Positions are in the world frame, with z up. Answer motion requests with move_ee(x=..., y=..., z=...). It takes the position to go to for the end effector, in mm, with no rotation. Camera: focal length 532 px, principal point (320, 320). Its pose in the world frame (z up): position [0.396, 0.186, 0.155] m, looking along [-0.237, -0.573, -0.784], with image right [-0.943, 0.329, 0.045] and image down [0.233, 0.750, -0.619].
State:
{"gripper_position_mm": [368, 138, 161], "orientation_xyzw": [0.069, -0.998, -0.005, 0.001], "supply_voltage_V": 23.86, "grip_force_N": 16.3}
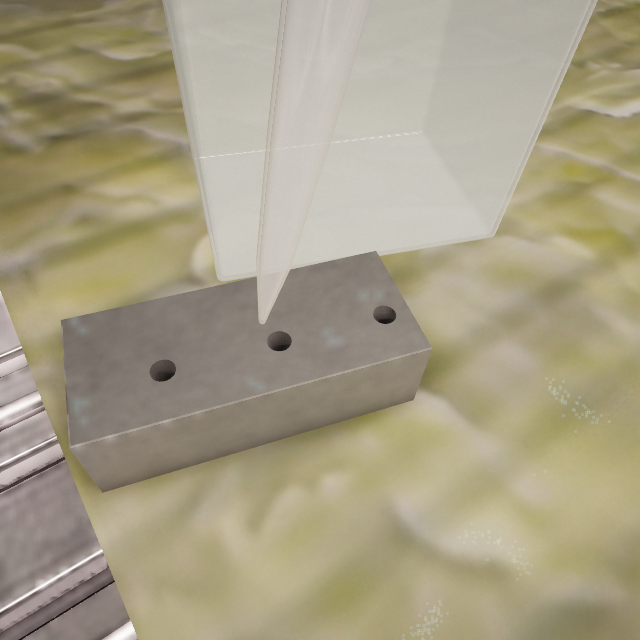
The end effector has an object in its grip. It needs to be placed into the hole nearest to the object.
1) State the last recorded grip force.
16.3 N
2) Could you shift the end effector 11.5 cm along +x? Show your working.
Now at [368, 138, 161]
Move by [115, 0, 0]
x: 368 + 115 = 483
y: 138 + 0 = 138
z: 161 + 0 = 161
Answer: move_ee(x=483, y=138, z=161)
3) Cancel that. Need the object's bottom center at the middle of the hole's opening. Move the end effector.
move_ee(x=365, y=146, z=161)
